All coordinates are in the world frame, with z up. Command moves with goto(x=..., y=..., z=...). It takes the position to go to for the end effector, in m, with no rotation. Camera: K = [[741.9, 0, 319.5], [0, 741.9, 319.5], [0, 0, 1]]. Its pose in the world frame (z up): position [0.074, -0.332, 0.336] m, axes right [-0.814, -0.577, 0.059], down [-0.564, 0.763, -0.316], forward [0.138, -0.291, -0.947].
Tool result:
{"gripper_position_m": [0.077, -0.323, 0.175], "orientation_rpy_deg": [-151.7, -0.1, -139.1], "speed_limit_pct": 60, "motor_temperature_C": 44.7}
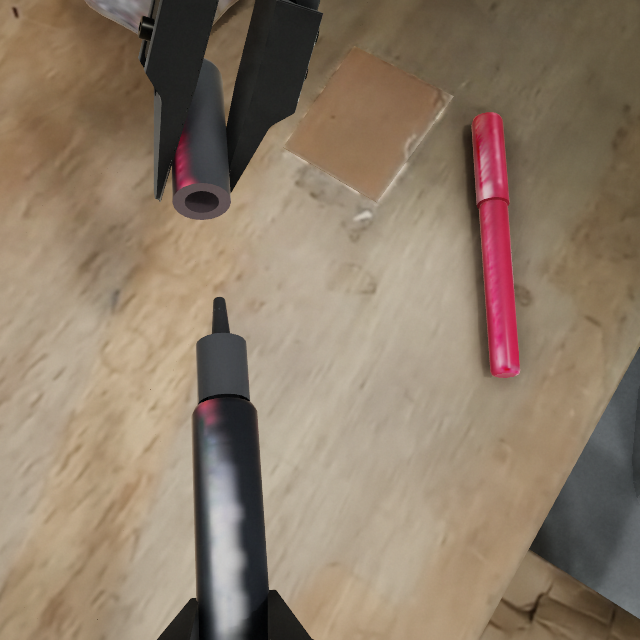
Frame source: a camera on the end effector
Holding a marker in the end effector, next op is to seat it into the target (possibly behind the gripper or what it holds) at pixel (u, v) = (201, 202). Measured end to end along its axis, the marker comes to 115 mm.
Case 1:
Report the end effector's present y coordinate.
-0.323 m

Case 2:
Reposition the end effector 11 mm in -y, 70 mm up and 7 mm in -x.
goto(x=0.070, y=-0.334, z=0.245)

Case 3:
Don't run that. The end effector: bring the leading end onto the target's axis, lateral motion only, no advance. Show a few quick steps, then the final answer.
Now at [0.077, -0.323, 0.175]
Move by [0.002, 0.003, -0.003]
x: 0.077 + 0.002 = 0.079
y: -0.323 + 0.003 = -0.320
z: 0.175 - 0.003 = 0.172
So: goto(x=0.079, y=-0.320, z=0.172)
